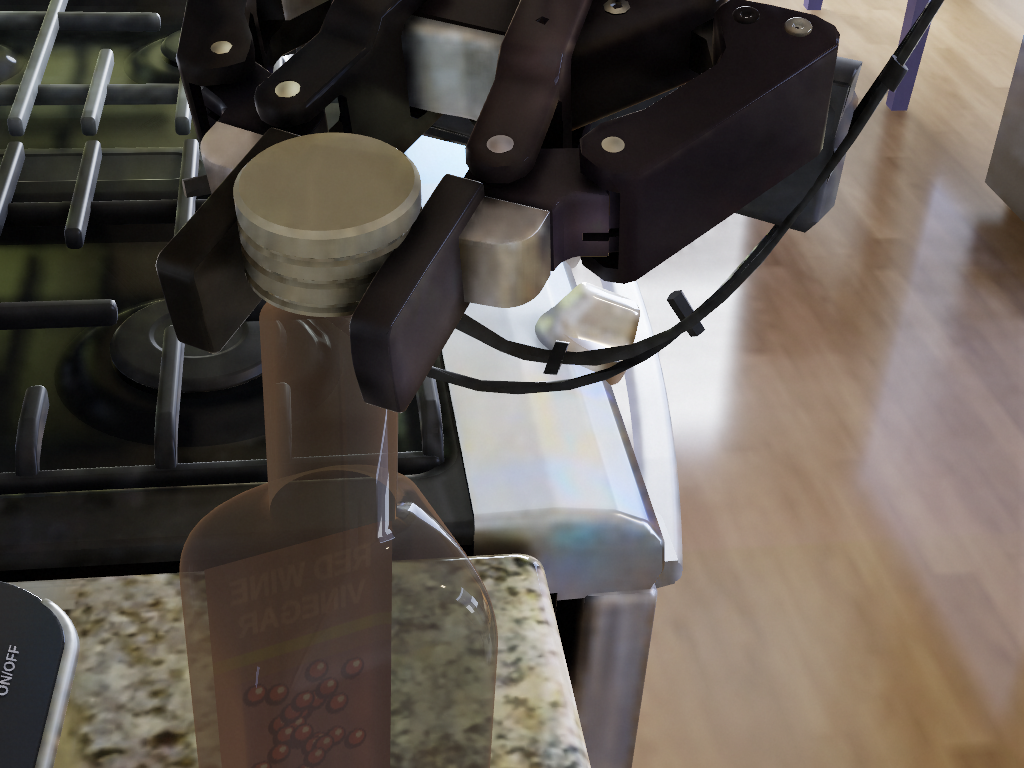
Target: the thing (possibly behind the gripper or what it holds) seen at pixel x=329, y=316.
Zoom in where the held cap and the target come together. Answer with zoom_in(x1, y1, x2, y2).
zoom_in(120, 130, 470, 480)
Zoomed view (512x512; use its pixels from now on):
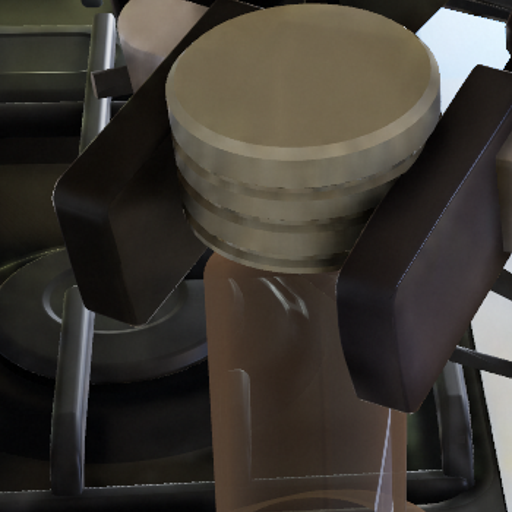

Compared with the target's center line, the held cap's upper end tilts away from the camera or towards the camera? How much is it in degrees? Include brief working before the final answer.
If it were straight, the held cap would be seen about 61° from end-on
It's seen about 53° from end-on
Its upper end leans 61 - 53 = 8° towards the camera, so its bottom points away from the camera
So: towards, 8°

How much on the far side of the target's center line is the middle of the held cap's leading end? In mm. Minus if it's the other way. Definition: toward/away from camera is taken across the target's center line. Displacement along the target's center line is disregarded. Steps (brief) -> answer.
Bottom at (314, 192), target at (306, 272)
Gap along the axis ≈ 12.2 mm
Pushed straight on, it lands at (315, 280)
Its miss has a component of 8.4 px towards the camera
Scale that way ≈ 4.24 px/mm
Offset = 8.4 / 4.24 = 2.0 mm
So: -2.0

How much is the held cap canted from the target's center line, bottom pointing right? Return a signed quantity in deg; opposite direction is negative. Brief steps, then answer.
Bottom at (314, 192)
10 mm back along its center line: (307, 122)
If it were straight, that would be at (312, 116)
The difference has a component of 5.3 px left
At about 8.73 px/mm, that's 5.3 / 8.73 = 0.6 mm
Its upper end leans asin(0.6 / 10) = 3° that way, so its bottom points right
So: +3

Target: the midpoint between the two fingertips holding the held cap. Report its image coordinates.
(230, 306)

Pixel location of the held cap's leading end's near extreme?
(317, 274)
